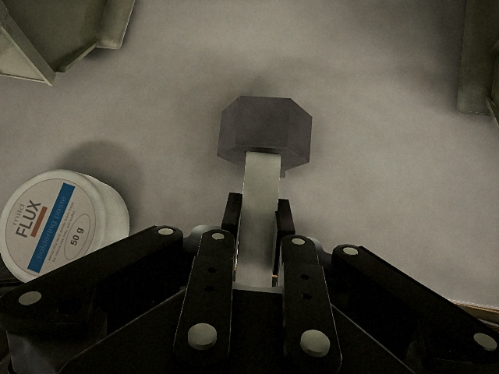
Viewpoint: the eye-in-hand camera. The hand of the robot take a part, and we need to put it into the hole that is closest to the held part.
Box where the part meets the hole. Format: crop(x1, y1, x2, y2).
crop(150, 70, 410, 330)
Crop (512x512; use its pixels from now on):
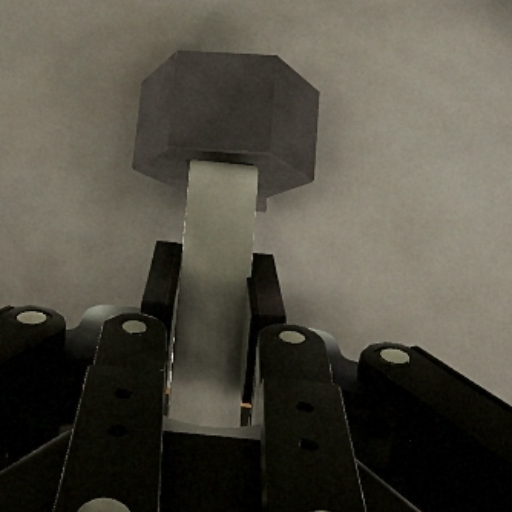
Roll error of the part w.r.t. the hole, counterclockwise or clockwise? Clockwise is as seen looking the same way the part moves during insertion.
Clockwise
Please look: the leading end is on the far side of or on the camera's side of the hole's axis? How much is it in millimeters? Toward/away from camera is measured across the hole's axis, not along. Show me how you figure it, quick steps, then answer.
Leading end at [221, 171], hole at [221, 175]
Gap along the axis ≈ 2.6 mm
Pushed straight in, it lands at [222, 161]
Its miss has a component of 14.3 px towards the camera
Scale that way ≈ 1.09 px/mm
Offset = 14.3 / 1.09 = 13.1 mm
Answer: 13.1 mm to the camera's side
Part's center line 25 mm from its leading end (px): [213, 271]
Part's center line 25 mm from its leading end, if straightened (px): [212, 271]
